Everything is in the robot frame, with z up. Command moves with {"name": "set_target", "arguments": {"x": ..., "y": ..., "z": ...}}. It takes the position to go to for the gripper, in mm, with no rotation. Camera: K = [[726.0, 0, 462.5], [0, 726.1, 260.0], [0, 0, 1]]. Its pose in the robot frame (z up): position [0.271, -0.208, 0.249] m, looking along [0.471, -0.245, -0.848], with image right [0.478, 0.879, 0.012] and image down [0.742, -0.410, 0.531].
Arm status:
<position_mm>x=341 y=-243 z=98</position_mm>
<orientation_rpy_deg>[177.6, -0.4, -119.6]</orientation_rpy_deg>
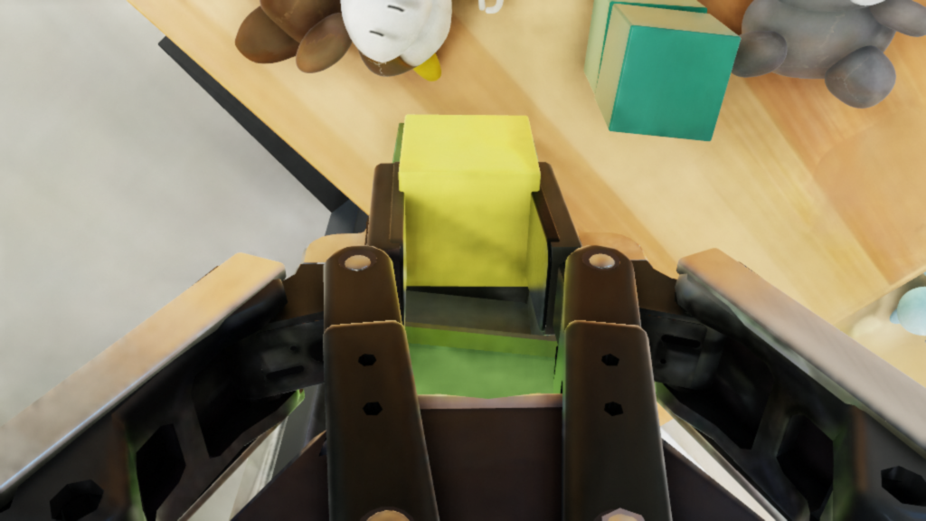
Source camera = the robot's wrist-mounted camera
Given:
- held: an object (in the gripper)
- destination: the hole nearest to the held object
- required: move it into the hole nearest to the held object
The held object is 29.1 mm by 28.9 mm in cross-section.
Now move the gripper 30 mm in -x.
{"name": "set_target", "arguments": {"x": 311, "y": -243, "z": 98}}
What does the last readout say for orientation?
[177.6, -0.4, -119.6]
